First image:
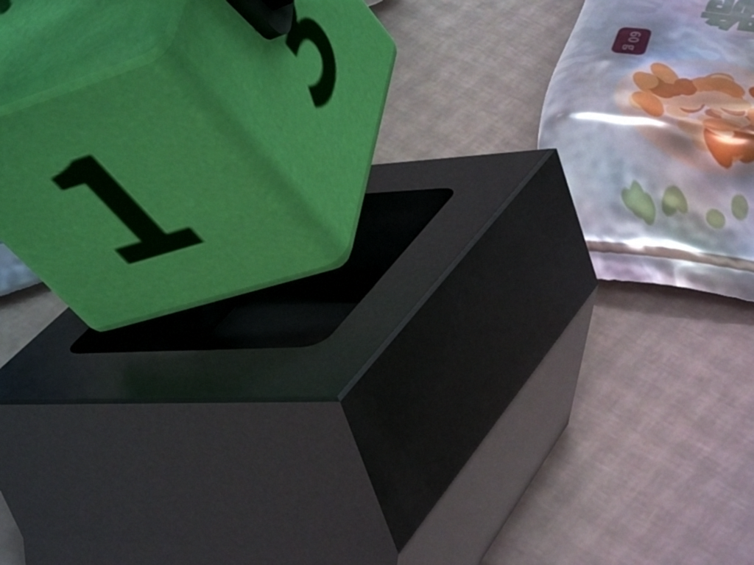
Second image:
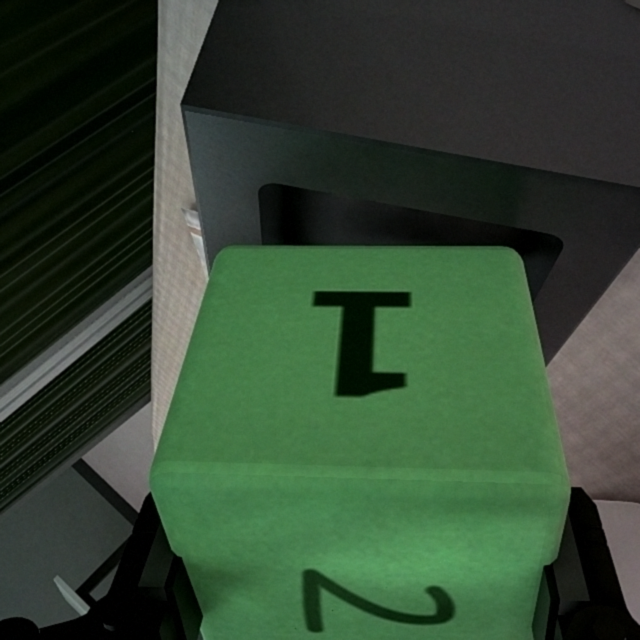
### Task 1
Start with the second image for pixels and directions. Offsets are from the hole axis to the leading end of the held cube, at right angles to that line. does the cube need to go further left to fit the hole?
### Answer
no

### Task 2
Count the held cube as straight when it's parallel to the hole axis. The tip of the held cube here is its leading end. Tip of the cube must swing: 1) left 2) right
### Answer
2

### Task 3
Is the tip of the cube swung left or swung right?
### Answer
It's swung left.

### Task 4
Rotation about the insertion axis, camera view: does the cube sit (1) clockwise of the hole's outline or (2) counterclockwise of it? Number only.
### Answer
2

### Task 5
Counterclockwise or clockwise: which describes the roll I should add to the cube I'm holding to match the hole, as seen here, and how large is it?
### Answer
Clockwise, 9°.

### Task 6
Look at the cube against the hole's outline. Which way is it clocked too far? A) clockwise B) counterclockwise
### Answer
B

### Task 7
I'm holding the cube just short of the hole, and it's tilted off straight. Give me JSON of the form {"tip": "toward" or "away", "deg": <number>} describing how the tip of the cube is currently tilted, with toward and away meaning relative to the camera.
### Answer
{"tip": "away", "deg": 21}

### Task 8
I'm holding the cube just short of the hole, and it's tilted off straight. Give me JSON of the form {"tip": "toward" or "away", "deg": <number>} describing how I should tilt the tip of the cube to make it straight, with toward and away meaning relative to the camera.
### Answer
{"tip": "toward", "deg": 21}

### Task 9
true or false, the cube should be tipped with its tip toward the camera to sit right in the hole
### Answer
true

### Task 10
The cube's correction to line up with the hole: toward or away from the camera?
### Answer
Toward
